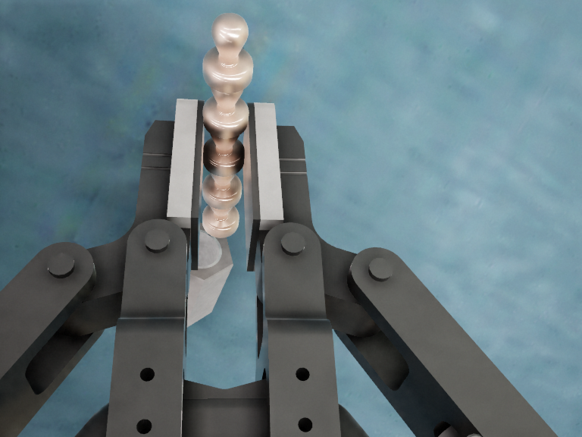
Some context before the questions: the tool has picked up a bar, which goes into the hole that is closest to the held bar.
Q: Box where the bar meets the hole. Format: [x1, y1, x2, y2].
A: [80, 120, 290, 330]
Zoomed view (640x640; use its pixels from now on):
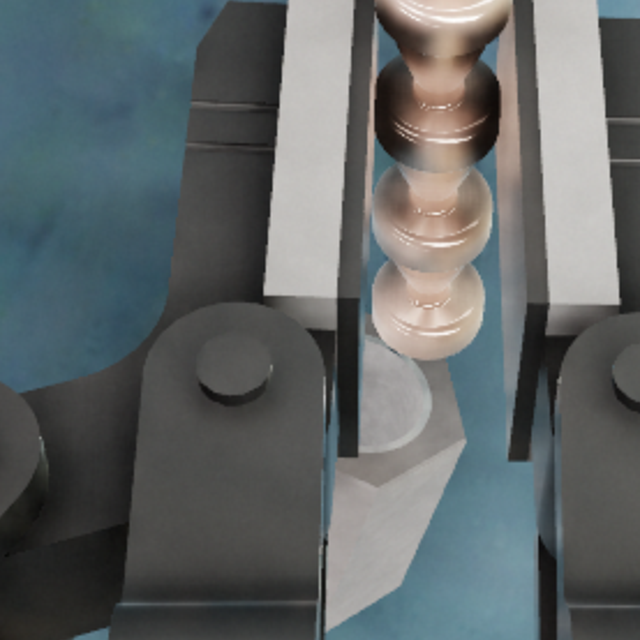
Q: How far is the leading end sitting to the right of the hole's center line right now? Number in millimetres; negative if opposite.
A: 3.6
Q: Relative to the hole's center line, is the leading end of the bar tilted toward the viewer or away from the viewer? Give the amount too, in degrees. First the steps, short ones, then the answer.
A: If it were straight, the bar would be seen about 43° from end-on
It's seen about 31° from end-on
Its tail end leans 43 - 31 = 12° toward the viewer, so its leading end points away from the viewer
Answer: 12 degrees away
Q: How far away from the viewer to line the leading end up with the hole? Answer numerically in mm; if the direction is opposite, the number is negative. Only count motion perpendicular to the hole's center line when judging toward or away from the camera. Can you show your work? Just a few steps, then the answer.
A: Leading end at x=427, y=314, hole at x=357, y=390
Gap along the axis ≈ 9.7 mm
Pushed straight in, it lands at x=403, y=373
Its miss has a component of 32.3 px away from the viewer
Scale that way ≈ 7.49 px/mm
Offset = 32.3 / 7.49 = 4.3 mm
Answer: -4.3
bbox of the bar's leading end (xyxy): [371, 267, 482, 362]
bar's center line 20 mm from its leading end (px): x=432, y=202
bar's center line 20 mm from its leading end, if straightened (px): x=482, y=179
